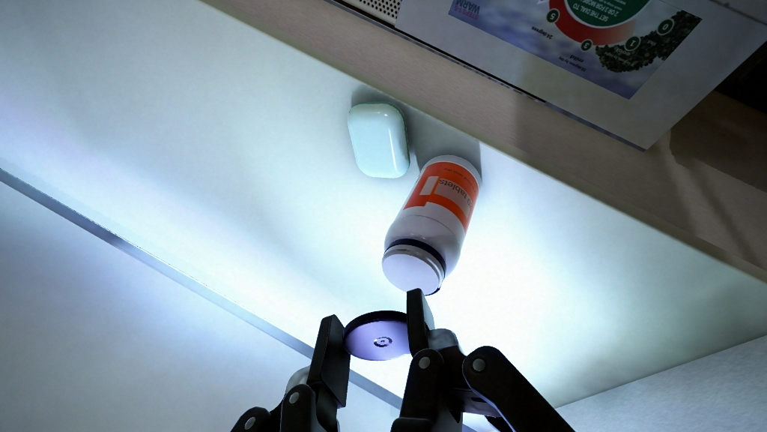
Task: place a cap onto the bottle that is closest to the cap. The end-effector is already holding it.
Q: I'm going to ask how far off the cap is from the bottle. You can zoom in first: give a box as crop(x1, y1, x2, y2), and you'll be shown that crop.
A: crop(290, 220, 490, 420)
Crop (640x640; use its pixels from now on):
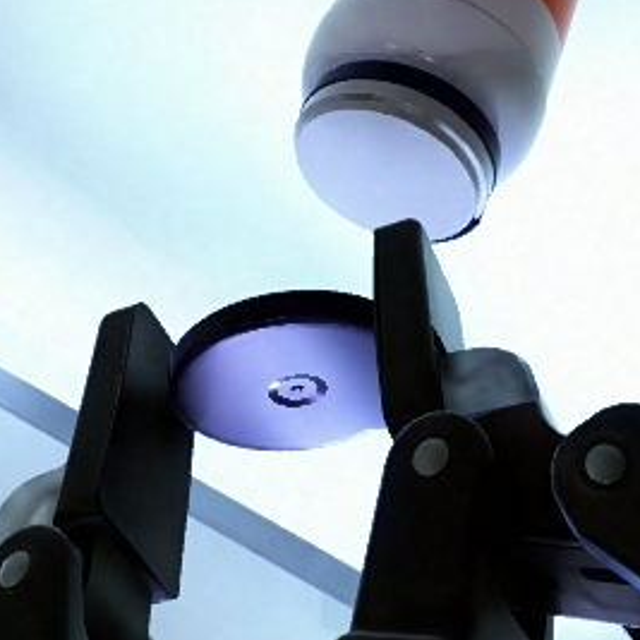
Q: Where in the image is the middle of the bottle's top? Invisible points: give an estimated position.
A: (382, 179)
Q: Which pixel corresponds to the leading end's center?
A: (298, 362)
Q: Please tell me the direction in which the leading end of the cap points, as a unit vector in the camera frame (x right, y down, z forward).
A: [-0.07, -0.64, 0.76]
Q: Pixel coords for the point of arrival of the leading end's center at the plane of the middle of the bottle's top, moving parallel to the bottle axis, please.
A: (386, 165)
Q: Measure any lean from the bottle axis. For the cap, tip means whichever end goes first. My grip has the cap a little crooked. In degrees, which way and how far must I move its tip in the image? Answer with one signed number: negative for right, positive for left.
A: -25°
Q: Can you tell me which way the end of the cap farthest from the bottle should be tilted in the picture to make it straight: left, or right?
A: Left
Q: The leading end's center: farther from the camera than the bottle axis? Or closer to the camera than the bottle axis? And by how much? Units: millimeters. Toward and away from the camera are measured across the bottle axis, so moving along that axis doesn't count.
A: 4 mm closer
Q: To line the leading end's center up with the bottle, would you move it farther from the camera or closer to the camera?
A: farther
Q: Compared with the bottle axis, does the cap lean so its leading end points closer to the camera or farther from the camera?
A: farther
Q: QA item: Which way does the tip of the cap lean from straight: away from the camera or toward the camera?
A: The tip leans 7° away from the camera.
